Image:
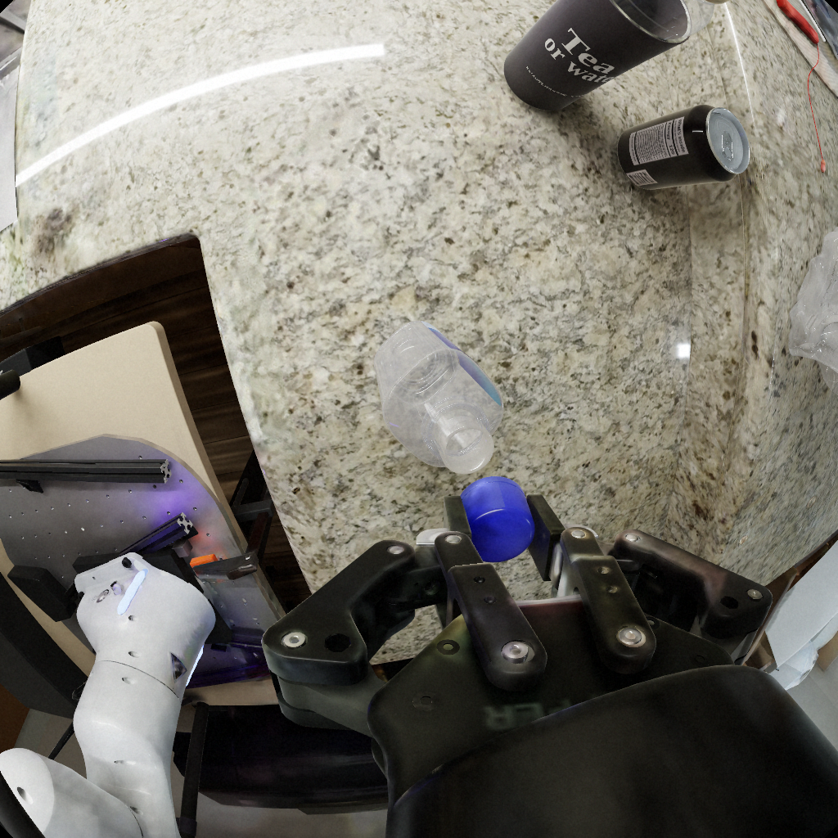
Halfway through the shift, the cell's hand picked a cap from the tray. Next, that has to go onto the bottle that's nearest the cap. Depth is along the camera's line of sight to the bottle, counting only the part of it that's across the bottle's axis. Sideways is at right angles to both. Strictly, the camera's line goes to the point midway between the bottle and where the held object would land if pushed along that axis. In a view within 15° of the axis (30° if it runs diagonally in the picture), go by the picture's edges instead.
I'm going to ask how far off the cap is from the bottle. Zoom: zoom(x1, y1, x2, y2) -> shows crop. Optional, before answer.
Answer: zoom(400, 390, 590, 580)
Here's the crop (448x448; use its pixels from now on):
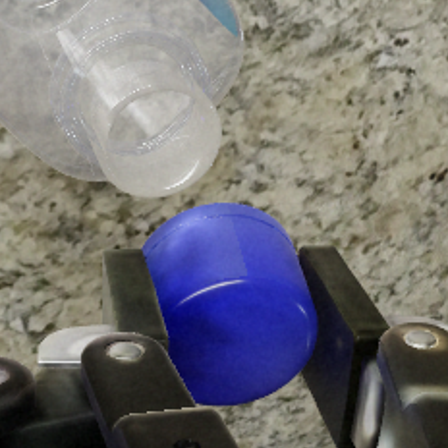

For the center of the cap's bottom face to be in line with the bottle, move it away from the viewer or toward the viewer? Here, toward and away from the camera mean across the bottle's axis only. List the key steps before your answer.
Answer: Leading end at (215, 270), bottle at (160, 142)
Gap along the axis ≈ 19.9 mm
Pushed straight on, it lands at (185, 217)
Its miss has a component of 78.0 px away from the viewer
Scale that way ≈ 4.17 px/mm
Offset = 78.0 / 4.17 = 18.7 mm
=> Toward

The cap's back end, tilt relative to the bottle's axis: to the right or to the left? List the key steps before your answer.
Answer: Leading end at (215, 270)
20 mm back along its center line: (232, 339)
If it were straight, that would be at (249, 335)
The difference has a component of 17.4 px to the left
At about 5.88 px/mm, that's 17.4 / 5.88 = 3.0 mm
Its back end leans asin(3.0 / 20) = 9° that way, so its leading end points to the right
=> Left

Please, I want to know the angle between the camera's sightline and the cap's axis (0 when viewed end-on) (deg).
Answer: 38°

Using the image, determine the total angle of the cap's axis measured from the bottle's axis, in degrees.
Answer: 9°
